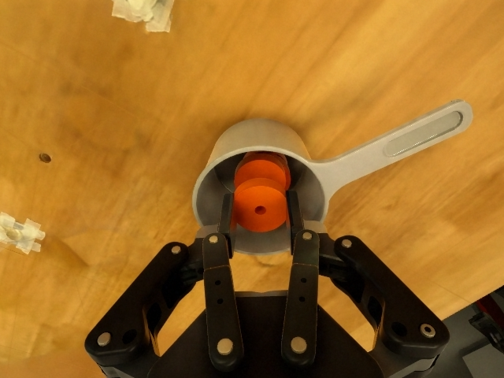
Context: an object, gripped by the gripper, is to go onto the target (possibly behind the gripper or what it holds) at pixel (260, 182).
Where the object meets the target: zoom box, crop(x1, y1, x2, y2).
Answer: crop(220, 140, 330, 250)
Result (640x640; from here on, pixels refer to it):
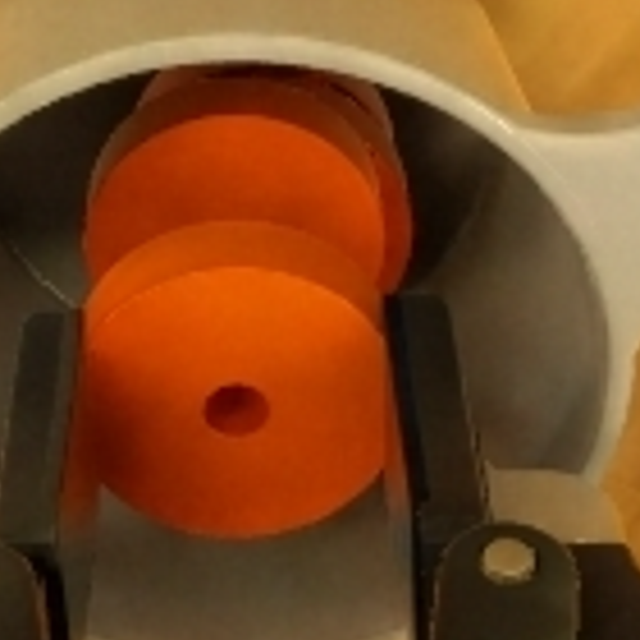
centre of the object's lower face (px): [235, 356]
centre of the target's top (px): [234, 249]
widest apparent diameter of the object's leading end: 322 px
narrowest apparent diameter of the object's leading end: 262 px
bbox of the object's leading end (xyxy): [74, 218, 396, 481]
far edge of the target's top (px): [237, 371]
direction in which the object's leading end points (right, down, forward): [0.01, -0.56, 0.83]
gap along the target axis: 19.1 mm
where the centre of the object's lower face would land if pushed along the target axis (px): [233, 262]
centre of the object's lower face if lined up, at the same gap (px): [236, 342]
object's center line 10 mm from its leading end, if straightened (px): [236, 411]
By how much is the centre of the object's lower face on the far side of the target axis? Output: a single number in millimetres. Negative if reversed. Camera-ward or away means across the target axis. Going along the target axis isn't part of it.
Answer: +1.9
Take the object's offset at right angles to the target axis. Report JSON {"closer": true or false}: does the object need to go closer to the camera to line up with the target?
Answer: {"closer": true}
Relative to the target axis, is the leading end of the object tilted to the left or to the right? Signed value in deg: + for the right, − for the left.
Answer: 0
